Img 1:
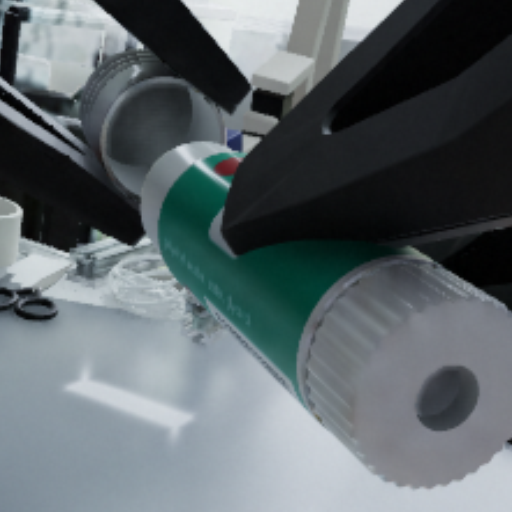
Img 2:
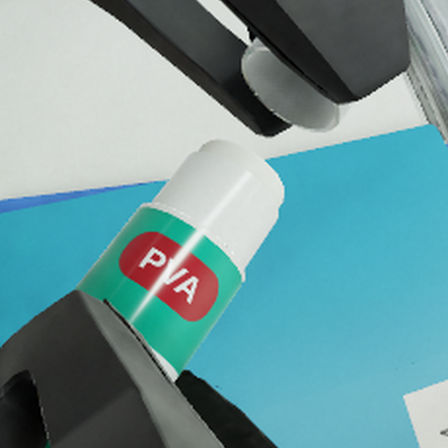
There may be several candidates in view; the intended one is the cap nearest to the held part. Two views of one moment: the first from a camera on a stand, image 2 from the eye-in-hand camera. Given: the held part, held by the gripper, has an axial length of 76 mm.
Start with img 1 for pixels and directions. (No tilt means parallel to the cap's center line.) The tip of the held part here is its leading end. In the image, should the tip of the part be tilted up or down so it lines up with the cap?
up

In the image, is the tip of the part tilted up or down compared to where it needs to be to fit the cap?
down

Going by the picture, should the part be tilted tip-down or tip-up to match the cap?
tip-up

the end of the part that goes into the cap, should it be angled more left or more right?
right

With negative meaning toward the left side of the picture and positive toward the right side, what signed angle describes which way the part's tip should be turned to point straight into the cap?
+4°

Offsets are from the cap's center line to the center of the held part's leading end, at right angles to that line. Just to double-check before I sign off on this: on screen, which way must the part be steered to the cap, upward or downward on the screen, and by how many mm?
Upward, 4.0 mm

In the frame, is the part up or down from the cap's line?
It's down from the line in the frame.
